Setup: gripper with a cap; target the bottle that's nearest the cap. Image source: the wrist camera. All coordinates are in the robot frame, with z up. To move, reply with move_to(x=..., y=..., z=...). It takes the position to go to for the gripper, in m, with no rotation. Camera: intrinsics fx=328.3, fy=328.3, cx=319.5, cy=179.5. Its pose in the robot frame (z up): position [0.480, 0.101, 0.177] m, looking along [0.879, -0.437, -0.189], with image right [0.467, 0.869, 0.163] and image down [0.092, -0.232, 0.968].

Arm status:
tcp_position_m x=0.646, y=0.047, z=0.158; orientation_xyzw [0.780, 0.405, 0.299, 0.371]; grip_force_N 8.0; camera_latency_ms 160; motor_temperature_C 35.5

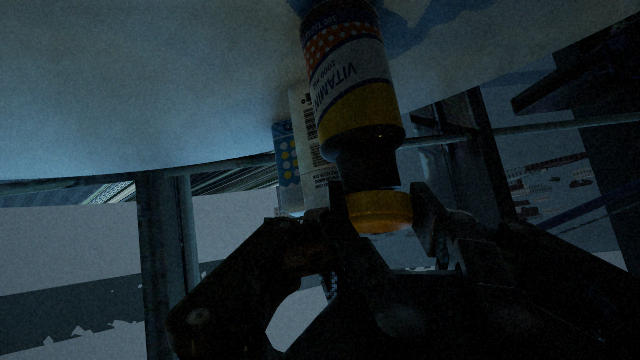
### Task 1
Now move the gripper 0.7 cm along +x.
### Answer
move_to(x=0.653, y=0.047, z=0.158)
